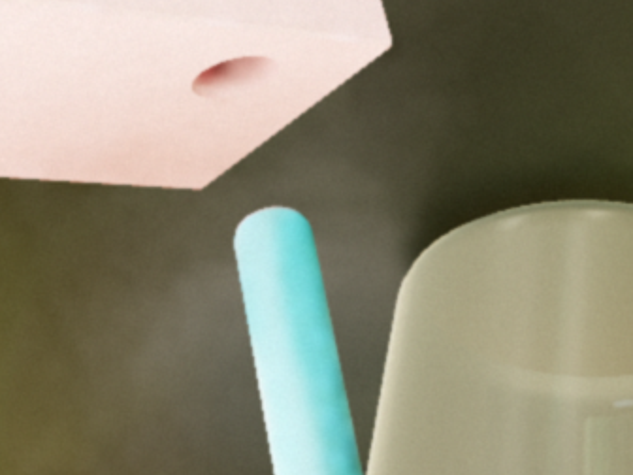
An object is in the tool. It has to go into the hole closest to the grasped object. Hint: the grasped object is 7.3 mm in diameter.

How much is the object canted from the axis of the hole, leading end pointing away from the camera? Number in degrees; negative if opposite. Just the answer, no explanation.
24
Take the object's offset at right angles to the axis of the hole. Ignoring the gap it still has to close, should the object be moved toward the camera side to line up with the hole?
No
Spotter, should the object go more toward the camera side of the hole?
No
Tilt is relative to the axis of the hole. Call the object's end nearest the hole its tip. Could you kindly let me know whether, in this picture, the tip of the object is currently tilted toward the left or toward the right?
The tip is tilted toward the right.
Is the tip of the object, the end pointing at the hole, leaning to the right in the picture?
Yes
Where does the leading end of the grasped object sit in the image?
[271, 229]
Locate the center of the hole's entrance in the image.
[235, 77]
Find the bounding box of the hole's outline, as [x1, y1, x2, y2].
[191, 56, 279, 98]
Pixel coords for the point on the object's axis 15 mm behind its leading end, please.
[294, 350]
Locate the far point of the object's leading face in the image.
[277, 256]
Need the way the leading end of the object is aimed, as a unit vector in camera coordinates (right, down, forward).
[-0.13, -0.76, 0.64]
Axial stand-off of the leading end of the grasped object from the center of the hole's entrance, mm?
17.1 mm
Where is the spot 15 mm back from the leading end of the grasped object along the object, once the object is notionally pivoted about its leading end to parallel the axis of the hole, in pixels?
[310, 381]
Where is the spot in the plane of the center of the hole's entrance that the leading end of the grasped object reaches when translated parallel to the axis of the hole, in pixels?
[229, 64]
